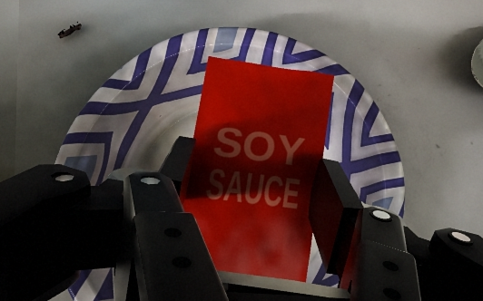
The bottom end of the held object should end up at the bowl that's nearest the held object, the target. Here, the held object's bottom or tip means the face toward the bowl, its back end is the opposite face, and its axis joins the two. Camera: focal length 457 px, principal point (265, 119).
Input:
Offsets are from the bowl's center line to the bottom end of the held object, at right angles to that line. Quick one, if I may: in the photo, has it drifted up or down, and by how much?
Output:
Up, 1 mm
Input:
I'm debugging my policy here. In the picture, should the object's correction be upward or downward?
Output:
Downward
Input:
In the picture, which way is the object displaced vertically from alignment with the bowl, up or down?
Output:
Up
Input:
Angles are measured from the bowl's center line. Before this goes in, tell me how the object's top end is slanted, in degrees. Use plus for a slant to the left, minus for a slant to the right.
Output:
-7°
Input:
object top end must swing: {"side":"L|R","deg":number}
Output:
{"side":"L","deg":7}
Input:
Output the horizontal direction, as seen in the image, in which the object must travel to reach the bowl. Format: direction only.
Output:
left
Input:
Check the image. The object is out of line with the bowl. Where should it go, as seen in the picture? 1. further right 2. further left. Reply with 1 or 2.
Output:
2
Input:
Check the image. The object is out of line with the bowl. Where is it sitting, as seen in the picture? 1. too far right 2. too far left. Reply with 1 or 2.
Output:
1
